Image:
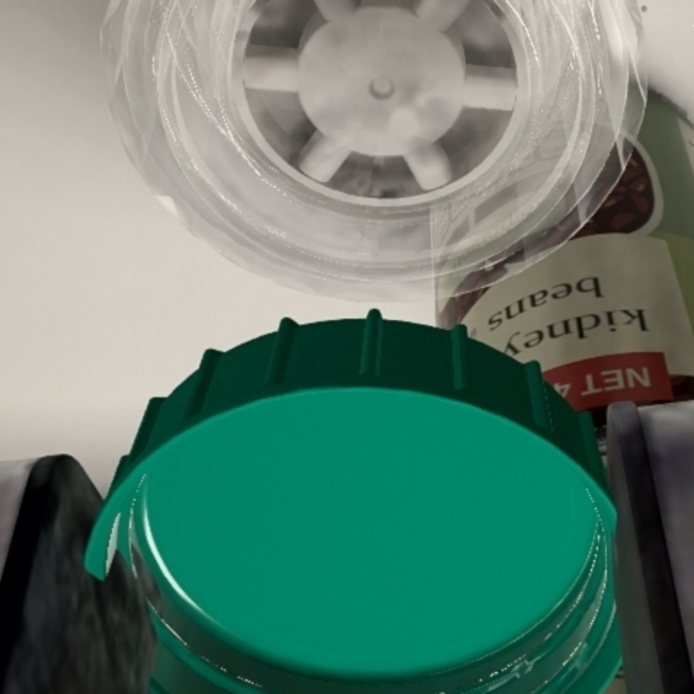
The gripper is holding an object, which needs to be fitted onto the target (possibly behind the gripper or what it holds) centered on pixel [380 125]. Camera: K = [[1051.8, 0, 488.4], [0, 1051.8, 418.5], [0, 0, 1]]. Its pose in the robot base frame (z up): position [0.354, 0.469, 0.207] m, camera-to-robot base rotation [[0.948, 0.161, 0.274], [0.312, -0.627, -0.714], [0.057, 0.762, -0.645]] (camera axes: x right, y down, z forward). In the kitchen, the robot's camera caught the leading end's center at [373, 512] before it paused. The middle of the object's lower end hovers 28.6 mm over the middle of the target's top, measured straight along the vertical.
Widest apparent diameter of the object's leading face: 492 px
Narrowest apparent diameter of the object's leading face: 376 px
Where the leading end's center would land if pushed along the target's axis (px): [377, 274]
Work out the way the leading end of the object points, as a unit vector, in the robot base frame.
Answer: [0.09, -0.23, -0.97]
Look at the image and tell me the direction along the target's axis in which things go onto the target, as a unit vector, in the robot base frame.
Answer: [0.00, 0.00, -1.00]
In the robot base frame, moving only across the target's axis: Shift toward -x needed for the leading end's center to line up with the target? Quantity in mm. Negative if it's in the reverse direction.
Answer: +3.8
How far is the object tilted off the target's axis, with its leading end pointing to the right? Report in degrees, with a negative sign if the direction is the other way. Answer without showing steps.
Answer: +1.9
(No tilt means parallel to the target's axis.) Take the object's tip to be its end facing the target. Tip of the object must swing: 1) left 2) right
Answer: 1
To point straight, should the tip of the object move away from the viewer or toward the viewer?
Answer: toward
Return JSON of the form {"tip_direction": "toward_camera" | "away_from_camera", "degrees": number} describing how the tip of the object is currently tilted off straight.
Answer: {"tip_direction": "away_from_camera", "degrees": 13.8}
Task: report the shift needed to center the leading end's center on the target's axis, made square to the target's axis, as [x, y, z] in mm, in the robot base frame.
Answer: [-3.8, 16.8, 0.0]
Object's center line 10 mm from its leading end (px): [367, 602]
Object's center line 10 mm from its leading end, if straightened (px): [371, 622]
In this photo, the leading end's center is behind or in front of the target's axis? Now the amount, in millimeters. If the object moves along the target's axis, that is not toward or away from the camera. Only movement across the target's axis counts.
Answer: Behind, 17.2 mm
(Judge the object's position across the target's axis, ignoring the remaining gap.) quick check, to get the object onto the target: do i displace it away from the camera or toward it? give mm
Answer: toward the camera, 17.2 mm
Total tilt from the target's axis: 13.9°
